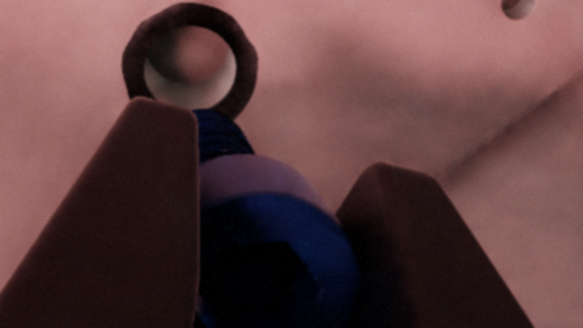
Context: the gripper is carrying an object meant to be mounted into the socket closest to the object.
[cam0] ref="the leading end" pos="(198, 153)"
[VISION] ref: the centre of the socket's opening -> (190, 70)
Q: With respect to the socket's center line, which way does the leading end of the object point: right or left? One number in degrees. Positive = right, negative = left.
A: -5

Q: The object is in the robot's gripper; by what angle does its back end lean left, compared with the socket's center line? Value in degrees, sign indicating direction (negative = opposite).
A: -5

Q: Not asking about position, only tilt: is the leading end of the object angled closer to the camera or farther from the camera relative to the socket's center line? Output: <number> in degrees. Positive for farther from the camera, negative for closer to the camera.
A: 3

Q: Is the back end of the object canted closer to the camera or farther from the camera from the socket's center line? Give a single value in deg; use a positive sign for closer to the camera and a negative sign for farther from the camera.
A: 3

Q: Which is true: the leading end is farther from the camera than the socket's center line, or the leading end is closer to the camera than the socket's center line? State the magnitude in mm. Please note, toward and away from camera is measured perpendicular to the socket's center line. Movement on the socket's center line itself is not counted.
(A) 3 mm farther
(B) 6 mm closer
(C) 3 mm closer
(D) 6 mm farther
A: A

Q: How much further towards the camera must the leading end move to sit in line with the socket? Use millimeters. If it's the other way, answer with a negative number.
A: 3
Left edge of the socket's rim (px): (143, 76)
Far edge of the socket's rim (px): (195, 114)
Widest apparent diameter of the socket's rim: 93 px
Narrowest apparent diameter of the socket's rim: 87 px
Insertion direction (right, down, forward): [-0.13, -0.25, 0.96]
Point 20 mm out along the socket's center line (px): (198, 144)
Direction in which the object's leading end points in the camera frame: [-0.21, -0.19, 0.96]
